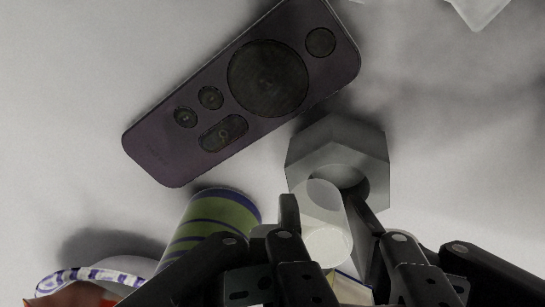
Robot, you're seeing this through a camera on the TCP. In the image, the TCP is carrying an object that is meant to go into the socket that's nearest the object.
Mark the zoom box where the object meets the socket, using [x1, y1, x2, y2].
[220, 80, 430, 290]
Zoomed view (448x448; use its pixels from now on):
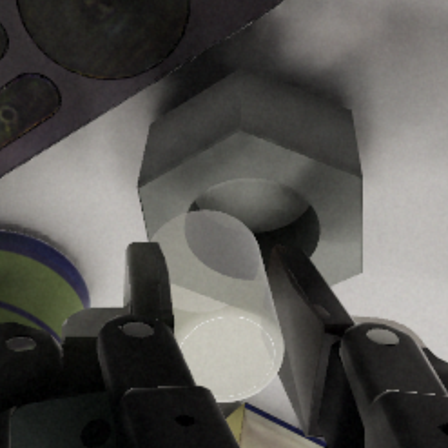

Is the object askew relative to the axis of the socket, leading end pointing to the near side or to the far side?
far side

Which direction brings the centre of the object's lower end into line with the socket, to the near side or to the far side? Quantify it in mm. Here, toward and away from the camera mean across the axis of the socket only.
near side, 5.4 mm

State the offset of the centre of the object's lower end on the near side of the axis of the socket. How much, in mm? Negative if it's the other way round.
-5.4

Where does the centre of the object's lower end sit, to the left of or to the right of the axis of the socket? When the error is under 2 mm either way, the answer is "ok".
left

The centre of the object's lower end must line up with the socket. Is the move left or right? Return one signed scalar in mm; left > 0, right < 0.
-10.7

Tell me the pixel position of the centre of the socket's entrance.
x=251, y=231

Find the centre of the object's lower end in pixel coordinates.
x=201, y=262

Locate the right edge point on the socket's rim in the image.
x=319, y=236

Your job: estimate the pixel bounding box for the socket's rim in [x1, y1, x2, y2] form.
[184, 178, 320, 280]

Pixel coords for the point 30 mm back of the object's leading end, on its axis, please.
x=222, y=340

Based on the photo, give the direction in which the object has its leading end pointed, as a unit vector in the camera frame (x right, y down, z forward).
[-0.03, -0.38, 0.93]

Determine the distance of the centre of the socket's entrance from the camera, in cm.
18.2 cm

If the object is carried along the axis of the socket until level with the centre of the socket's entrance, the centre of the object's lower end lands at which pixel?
x=203, y=245

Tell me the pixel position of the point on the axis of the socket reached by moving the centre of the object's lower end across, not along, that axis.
x=250, y=248

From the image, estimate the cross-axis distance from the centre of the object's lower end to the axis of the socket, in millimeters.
12.0 mm
